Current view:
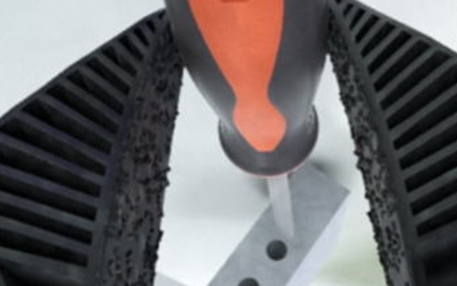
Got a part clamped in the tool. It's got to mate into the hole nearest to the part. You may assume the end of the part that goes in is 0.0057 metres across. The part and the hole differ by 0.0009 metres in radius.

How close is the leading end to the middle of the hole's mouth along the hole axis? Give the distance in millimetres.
8.0 mm
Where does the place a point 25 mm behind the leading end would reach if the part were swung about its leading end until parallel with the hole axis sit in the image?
[291, 207]
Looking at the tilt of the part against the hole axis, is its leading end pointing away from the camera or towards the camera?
away
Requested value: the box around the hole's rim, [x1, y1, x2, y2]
[266, 239, 287, 260]
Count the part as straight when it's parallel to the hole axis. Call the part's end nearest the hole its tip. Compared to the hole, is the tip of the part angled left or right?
Right.
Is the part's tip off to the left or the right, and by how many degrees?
The right, 5°
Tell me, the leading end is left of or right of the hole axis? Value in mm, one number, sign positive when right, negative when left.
+3.0
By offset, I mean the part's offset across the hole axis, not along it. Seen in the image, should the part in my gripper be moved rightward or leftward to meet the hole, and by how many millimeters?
Leftward, 3.0 mm
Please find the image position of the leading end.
[286, 238]
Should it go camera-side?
Yes.
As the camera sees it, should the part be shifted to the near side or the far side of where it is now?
the near side
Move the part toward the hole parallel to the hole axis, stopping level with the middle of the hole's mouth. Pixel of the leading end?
[285, 247]
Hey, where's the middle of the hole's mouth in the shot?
[276, 250]
